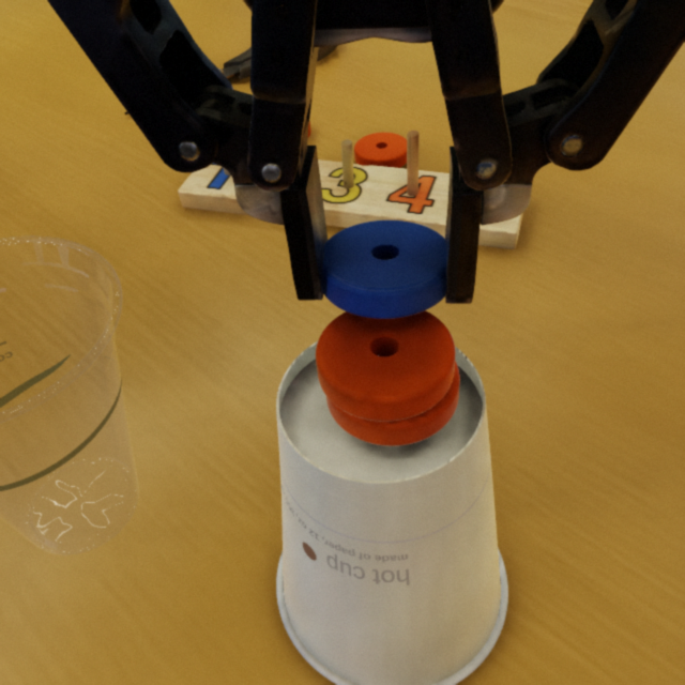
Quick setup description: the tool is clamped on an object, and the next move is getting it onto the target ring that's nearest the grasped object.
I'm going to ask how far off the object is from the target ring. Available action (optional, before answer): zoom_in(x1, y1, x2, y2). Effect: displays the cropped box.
zoom_in(240, 170, 570, 500)
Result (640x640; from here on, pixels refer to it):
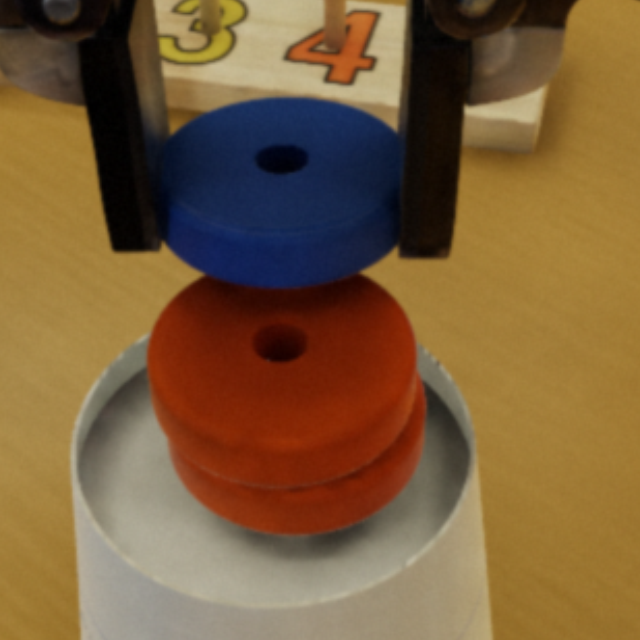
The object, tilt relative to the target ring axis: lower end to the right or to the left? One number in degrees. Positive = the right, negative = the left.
-1
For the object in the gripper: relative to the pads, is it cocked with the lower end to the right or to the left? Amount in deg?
0°
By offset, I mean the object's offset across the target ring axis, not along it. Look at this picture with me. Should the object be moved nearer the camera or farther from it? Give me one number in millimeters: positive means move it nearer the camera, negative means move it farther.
+21.5 mm
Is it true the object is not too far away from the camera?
No
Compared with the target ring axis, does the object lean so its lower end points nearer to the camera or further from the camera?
Nearer
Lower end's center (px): (283, 216)
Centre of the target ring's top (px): (280, 340)
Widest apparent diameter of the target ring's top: 269 px
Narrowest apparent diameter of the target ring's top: 191 px
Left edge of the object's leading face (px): (156, 220)
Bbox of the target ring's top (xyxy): [146, 251, 414, 442]
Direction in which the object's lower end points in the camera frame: [0.06, 0.78, 0.63]
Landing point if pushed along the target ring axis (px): (284, 237)
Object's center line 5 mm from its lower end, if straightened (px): (282, 189)
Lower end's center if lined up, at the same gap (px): (279, 319)
